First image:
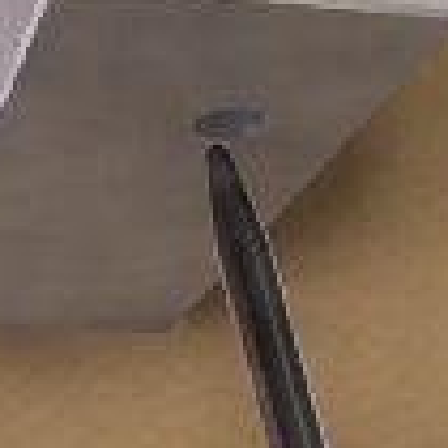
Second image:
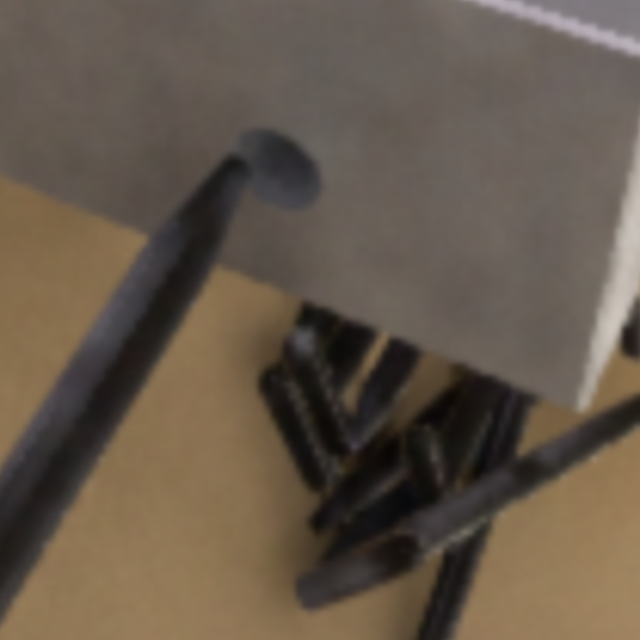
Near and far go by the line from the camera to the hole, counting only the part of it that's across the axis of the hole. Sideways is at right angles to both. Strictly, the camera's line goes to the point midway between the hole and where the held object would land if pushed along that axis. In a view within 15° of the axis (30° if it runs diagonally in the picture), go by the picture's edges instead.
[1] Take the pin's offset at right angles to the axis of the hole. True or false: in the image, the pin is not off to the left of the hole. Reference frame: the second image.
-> False
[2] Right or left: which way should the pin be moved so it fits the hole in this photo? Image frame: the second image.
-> right
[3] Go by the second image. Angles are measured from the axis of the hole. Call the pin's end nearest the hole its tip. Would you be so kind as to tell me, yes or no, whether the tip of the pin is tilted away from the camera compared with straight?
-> No
